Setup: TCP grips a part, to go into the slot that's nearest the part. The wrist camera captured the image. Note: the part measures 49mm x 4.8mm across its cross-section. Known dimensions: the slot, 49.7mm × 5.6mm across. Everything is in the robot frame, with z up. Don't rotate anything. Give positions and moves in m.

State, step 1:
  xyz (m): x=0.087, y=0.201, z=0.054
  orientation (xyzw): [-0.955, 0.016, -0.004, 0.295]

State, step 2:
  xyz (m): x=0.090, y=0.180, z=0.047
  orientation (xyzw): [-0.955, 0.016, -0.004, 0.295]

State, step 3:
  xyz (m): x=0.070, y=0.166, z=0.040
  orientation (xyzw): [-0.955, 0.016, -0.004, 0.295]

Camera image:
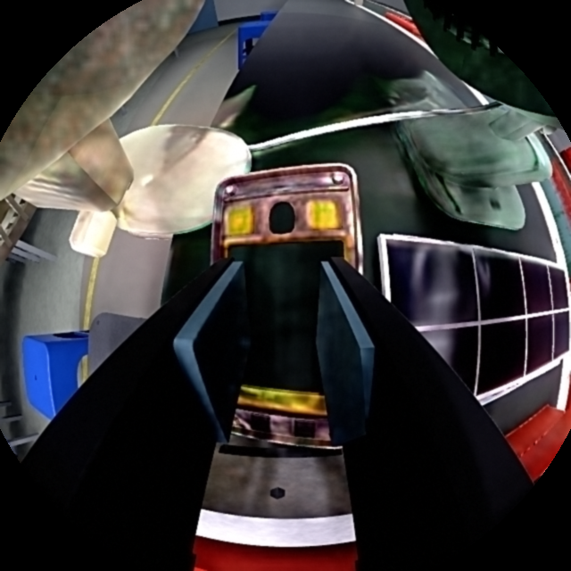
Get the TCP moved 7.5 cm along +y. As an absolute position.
x=0.070, y=0.241, z=0.040
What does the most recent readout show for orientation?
[-0.955, 0.016, -0.004, 0.295]
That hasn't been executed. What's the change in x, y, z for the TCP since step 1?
x=-0.017, y=-0.035, z=-0.014
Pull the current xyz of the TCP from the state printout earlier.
x=0.070, y=0.166, z=0.040
